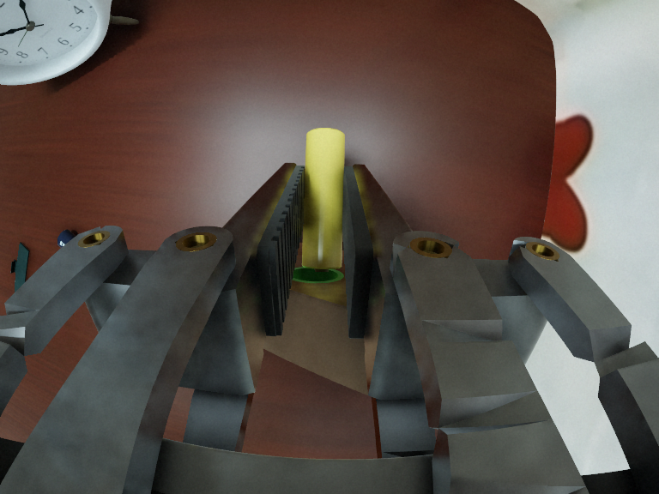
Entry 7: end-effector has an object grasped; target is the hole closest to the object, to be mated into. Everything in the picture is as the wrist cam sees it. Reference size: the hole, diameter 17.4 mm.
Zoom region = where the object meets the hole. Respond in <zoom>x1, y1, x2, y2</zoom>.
<zoom>270, 130, 470, 330</zoom>
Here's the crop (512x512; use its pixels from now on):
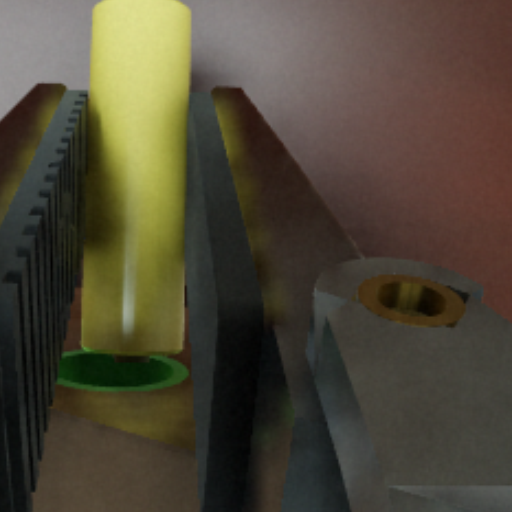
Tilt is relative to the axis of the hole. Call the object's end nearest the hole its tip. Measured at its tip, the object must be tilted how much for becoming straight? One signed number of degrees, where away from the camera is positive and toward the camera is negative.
+10.5°
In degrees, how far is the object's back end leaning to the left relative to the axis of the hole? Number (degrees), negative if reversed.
0.6
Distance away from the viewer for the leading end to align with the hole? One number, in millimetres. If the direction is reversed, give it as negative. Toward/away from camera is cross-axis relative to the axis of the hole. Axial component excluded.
2
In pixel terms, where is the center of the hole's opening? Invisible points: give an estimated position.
(111, 368)
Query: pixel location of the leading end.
(131, 361)
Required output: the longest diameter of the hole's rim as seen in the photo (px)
124
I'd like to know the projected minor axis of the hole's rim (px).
35
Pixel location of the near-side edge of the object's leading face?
(131, 366)
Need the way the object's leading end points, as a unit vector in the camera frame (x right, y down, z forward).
[-0.03, 1.00, 0.01]
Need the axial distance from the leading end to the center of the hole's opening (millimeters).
2
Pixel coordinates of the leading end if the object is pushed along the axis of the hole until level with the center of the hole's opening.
(131, 373)
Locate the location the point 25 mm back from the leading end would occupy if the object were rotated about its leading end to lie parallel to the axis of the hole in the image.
(139, 178)
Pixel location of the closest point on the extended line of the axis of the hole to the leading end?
(112, 356)
